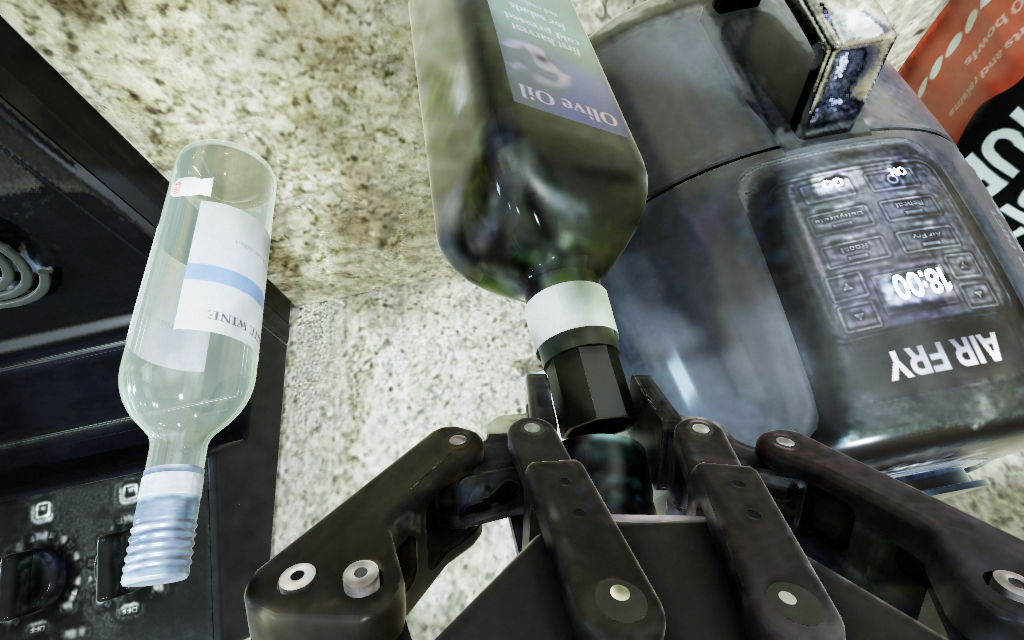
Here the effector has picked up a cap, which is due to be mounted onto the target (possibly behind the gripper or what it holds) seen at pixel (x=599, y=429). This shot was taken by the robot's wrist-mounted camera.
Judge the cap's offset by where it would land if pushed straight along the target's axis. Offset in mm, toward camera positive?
4.7 mm
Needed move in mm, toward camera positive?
-4.7 mm
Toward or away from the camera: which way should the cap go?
Away from the camera
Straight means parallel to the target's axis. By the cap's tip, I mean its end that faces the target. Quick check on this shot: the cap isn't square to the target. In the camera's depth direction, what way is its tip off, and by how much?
Away from the camera, 12.0°
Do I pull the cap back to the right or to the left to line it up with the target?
right
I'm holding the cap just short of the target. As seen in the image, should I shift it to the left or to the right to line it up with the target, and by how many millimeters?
To the right, 3.5 mm
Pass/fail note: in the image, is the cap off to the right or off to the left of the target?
Off to the left
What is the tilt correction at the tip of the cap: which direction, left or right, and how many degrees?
Left, 7.6°
